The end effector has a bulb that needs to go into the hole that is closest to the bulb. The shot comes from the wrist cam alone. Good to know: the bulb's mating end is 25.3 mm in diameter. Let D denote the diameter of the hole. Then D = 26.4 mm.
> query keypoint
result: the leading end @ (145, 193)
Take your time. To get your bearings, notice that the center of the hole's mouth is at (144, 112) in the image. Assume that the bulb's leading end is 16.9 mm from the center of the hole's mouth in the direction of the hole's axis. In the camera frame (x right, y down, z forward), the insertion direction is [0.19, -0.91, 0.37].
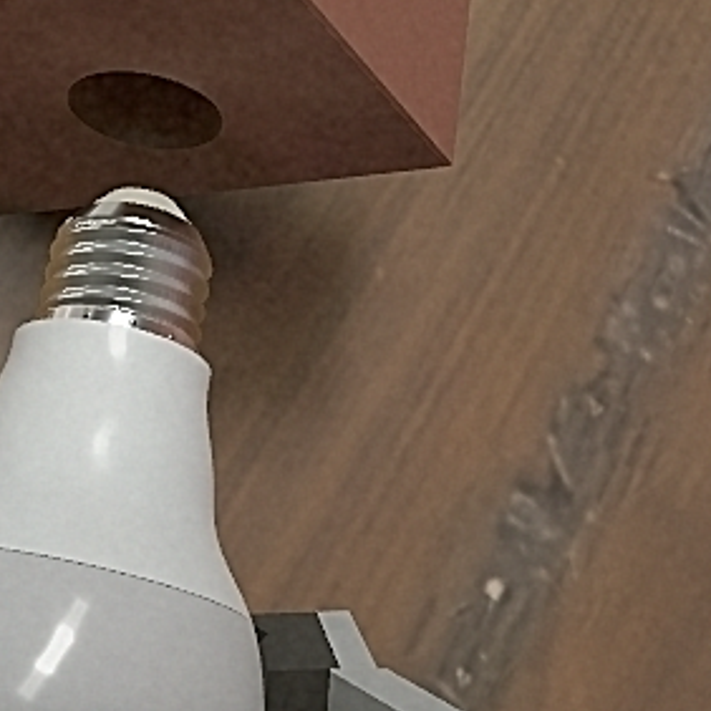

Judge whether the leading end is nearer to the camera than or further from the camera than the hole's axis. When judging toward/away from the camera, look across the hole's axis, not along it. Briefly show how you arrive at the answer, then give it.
Leading end at (145, 193), hole at (144, 112)
Gap along the axis ≈ 16.9 mm
Pushed straight in, it lands at (164, 100)
Its miss has a component of 15.5 px nearer to the camera
Scale that way ≈ 2.81 px/mm
Offset = 15.5 / 2.81 = 5.5 mm
Answer: Nearer
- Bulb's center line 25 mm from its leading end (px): (115, 340)
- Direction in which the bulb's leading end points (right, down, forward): [0.19, -0.90, 0.40]
